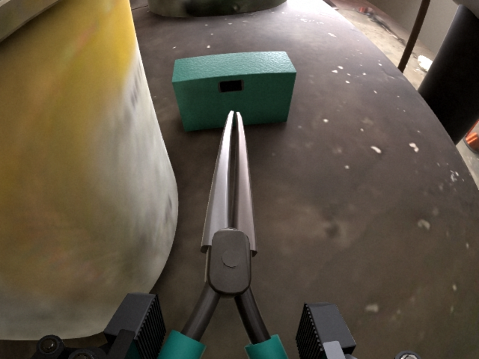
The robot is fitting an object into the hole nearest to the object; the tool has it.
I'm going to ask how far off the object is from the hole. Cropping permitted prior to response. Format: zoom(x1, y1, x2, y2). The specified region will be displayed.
zoom(160, 60, 290, 190)
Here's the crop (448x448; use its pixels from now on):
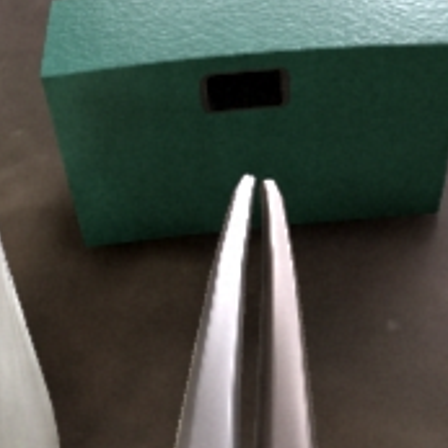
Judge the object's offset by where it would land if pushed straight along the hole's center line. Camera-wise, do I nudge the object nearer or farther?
farther
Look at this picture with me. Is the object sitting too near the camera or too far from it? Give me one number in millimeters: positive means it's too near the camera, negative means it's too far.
+2.8 mm
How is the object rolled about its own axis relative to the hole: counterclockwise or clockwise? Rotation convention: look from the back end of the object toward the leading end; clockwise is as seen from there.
Clockwise
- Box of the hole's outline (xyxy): [204, 69, 285, 111]
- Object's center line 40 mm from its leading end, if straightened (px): (291, 385)
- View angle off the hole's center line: 37°
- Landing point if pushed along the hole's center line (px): (240, 79)
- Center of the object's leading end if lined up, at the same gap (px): (263, 194)
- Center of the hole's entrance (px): (245, 90)
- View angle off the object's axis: 34°
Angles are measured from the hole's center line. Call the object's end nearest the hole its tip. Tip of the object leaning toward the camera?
No
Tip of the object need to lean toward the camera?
Yes
